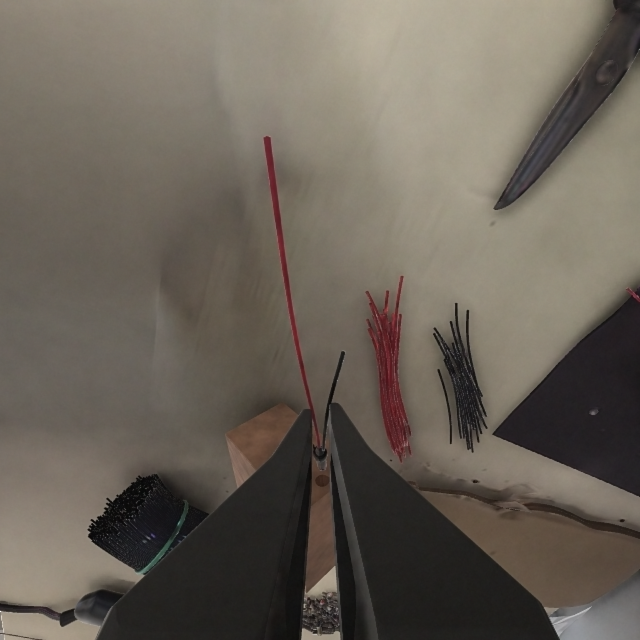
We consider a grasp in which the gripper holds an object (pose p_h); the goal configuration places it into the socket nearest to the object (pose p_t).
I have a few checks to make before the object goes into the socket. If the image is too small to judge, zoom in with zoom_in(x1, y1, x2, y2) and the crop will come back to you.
zoom_in(220, 350, 410, 540)
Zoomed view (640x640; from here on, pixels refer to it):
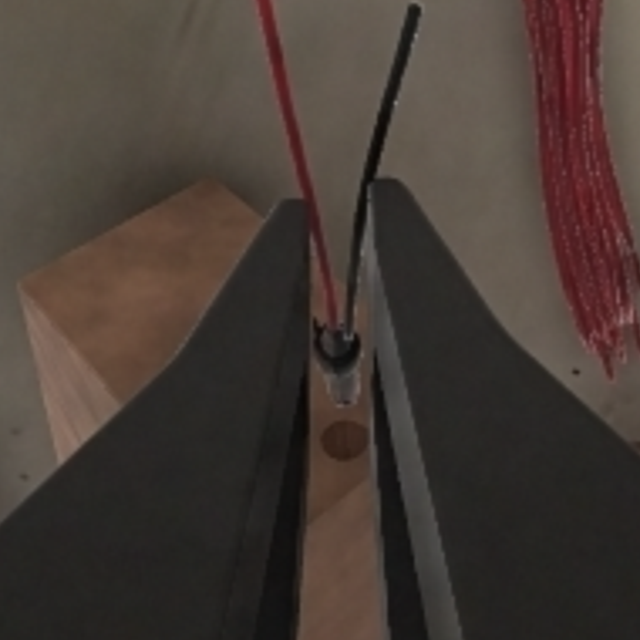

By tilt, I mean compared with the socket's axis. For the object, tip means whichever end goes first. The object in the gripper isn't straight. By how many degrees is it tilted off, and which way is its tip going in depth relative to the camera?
19.4°, tip away from the camera

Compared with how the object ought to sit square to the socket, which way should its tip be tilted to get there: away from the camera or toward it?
Toward it

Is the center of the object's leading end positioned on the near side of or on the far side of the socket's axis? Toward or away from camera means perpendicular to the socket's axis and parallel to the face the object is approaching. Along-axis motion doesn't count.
Near side

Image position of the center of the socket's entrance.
[347, 439]

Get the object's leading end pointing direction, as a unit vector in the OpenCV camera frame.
[0.06, 0.71, 0.70]

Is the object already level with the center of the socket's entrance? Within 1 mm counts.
No

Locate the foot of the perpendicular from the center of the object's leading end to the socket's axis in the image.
[339, 338]

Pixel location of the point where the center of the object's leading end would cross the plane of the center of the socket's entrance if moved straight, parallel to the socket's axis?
[352, 498]

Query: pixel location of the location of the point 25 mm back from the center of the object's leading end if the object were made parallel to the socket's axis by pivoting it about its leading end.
[332, 235]
